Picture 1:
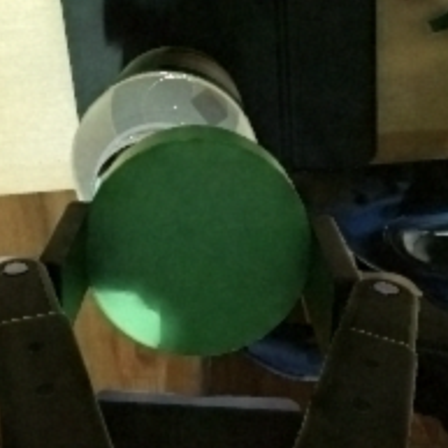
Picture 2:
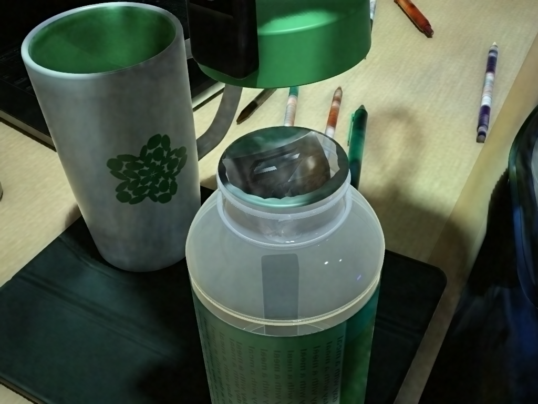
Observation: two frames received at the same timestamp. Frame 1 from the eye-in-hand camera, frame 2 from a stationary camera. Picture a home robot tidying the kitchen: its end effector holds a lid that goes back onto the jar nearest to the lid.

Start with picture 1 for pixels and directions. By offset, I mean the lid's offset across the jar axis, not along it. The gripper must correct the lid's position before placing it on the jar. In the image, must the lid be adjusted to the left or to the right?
To the left

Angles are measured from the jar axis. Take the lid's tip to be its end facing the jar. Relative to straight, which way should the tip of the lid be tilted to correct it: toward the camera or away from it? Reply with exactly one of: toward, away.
toward

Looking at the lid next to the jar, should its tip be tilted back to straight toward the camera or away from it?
Its tip should be tilted back toward the camera.

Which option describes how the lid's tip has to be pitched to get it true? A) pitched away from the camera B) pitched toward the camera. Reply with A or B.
B

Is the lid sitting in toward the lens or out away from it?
in
